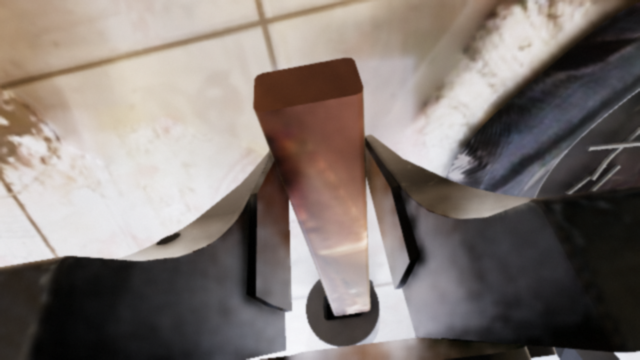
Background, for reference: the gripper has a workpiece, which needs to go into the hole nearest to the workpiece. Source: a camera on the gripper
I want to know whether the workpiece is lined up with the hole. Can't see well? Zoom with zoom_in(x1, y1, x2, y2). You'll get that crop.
zoom_in(280, 240, 380, 340)
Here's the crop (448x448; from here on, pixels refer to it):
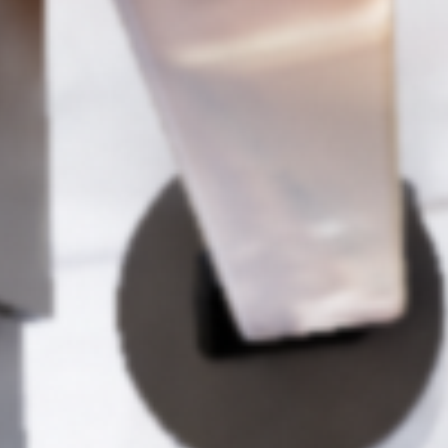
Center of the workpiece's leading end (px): [315, 276]
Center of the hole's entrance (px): [277, 295]
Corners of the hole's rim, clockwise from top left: [189, 252], [353, 230], [370, 340], [198, 362]
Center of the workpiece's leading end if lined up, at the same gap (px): [277, 293]
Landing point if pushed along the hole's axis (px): [315, 278]
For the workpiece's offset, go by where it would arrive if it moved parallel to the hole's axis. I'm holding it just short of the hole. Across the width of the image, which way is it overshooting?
To the right.
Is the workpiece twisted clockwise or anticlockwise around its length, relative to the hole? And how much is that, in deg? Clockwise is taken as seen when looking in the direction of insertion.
Anticlockwise, 2°
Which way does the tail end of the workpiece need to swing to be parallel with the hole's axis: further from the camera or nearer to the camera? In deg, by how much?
Further, 1°
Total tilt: 2°
